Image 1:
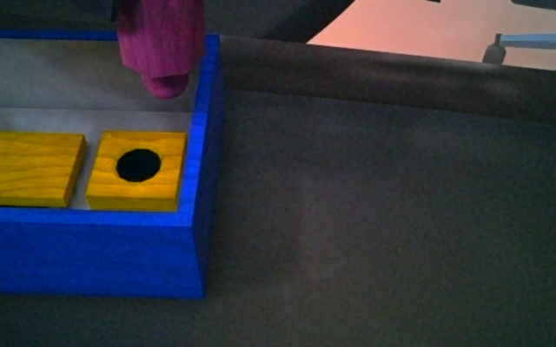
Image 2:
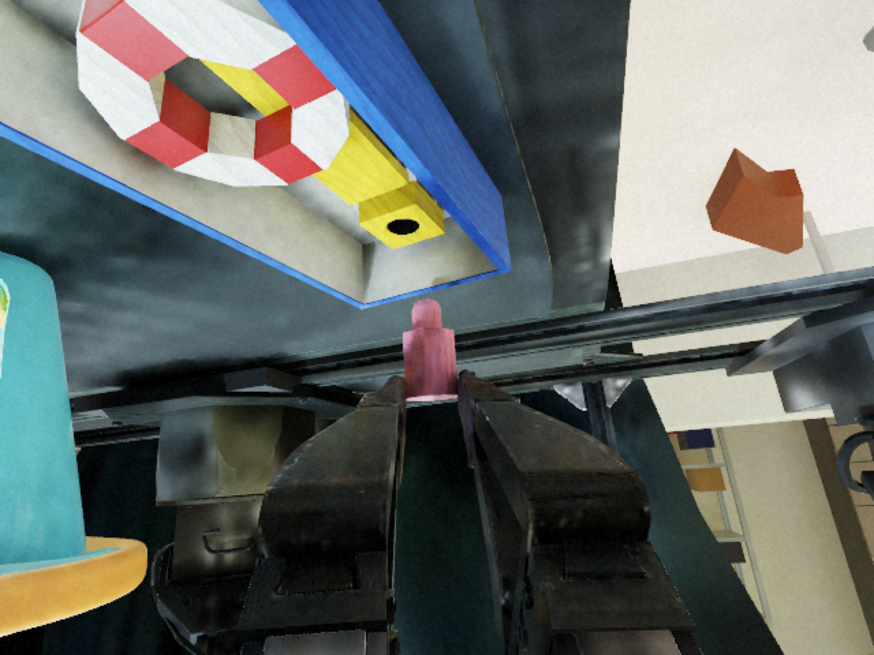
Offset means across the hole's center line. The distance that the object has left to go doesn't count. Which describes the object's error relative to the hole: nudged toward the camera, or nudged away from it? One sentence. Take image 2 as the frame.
It's nudged away from the camera.

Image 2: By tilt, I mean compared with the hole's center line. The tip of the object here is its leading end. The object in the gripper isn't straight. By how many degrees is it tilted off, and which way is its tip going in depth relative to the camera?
3°, tip toward the camera

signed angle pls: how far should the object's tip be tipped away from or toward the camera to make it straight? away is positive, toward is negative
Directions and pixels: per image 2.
+3°

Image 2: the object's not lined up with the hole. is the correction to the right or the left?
to the left

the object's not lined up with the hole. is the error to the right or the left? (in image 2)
to the right

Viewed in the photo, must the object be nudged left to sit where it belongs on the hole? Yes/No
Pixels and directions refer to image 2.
Yes
